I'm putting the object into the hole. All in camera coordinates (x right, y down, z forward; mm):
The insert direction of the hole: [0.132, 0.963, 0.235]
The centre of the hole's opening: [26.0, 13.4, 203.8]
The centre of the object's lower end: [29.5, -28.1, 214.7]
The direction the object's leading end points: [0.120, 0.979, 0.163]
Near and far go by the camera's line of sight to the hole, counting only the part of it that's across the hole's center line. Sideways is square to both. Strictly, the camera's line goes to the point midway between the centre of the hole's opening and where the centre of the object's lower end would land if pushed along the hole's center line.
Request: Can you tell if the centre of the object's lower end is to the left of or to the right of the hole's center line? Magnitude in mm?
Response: right, 6.2 mm

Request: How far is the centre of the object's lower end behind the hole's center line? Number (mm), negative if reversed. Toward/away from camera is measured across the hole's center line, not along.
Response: +21.2

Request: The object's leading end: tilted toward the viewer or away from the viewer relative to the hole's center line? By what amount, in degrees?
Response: toward, 4°
